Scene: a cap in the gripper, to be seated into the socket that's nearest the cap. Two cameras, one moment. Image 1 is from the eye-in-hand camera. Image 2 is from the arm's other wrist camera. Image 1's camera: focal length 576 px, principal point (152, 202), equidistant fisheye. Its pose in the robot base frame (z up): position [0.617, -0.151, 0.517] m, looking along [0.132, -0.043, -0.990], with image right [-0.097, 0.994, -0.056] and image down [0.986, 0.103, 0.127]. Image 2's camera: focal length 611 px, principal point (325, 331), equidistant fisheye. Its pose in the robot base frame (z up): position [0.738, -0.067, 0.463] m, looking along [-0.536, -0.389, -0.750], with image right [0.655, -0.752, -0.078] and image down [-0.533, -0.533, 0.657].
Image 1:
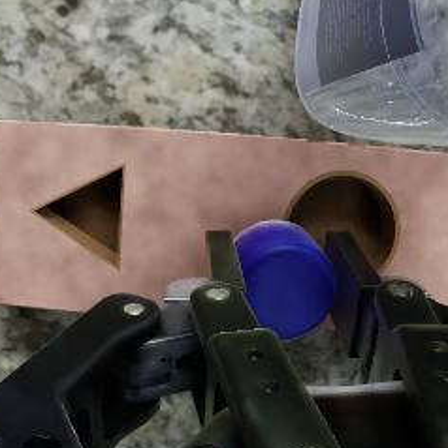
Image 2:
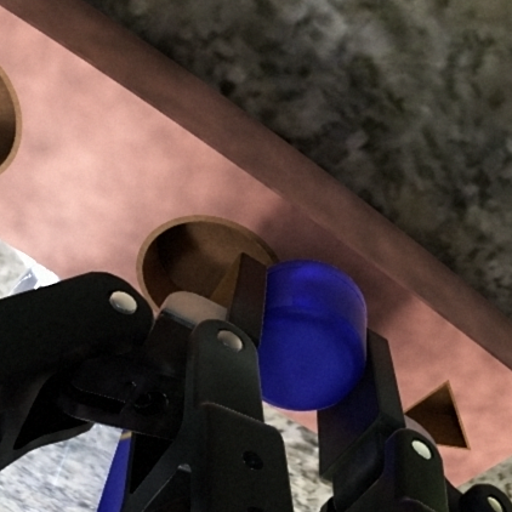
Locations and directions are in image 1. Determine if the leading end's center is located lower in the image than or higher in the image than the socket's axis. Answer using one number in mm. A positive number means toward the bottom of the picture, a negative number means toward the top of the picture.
10.2
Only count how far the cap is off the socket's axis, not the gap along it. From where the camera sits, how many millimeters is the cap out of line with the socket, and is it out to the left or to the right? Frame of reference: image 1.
23.0 mm, to the left
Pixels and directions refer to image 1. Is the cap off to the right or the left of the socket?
It's off to the left.
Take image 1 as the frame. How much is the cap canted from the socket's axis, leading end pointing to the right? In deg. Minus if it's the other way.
-3
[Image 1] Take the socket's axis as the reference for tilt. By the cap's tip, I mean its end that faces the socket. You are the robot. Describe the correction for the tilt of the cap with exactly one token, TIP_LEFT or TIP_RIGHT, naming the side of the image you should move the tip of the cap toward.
TIP_RIGHT
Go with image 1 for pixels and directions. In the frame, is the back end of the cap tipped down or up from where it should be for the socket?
down
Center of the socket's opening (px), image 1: (342, 232)
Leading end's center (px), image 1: (271, 268)
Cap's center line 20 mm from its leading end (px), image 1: (285, 294)
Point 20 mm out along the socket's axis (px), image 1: (361, 245)
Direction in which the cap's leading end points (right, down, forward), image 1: [0.01, -0.25, 0.97]
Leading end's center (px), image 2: (304, 313)
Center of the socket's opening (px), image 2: (209, 282)
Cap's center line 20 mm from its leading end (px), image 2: (297, 362)
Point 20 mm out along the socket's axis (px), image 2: (190, 334)
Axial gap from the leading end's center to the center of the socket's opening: 4.6 mm
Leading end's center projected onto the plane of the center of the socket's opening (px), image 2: (306, 302)
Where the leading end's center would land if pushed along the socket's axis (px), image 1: (269, 264)
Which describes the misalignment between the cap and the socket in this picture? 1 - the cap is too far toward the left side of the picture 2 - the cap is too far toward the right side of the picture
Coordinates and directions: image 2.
2
